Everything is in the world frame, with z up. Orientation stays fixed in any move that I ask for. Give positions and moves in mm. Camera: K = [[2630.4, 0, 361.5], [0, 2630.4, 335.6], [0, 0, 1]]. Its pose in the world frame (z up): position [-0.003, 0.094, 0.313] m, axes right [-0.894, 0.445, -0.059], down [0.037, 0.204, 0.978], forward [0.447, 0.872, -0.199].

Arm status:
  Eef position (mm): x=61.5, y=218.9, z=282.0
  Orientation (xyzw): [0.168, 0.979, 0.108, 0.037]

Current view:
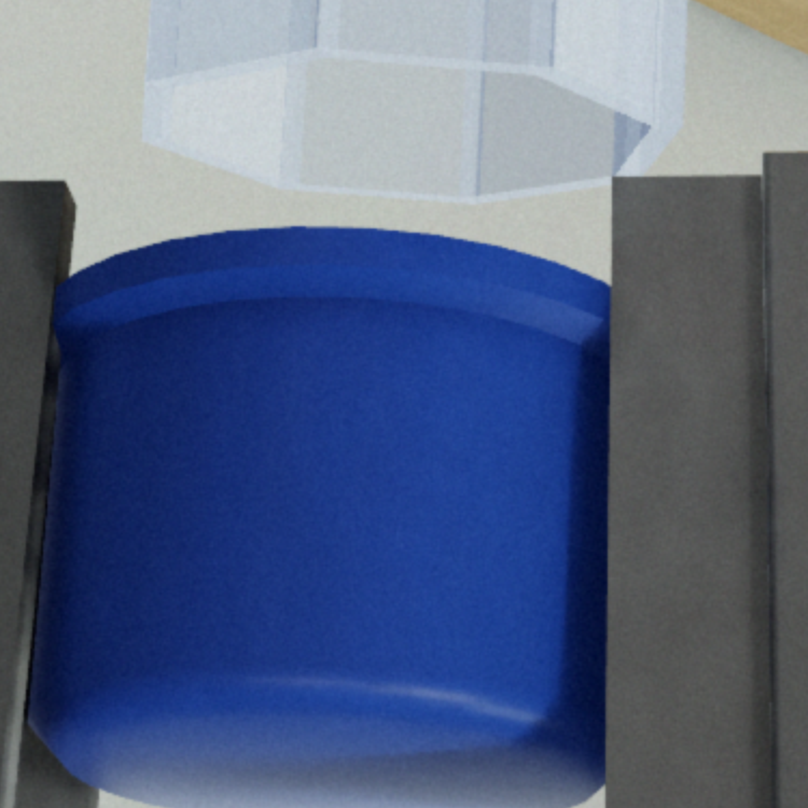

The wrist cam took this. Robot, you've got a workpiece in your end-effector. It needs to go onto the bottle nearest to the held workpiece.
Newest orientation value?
[0.168, 0.979, 0.108, 0.037]
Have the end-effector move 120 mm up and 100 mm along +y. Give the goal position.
x=61.5, y=318.9, z=402.0
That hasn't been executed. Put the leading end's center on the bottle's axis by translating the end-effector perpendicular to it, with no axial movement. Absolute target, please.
x=54.4, y=209.1, z=282.0
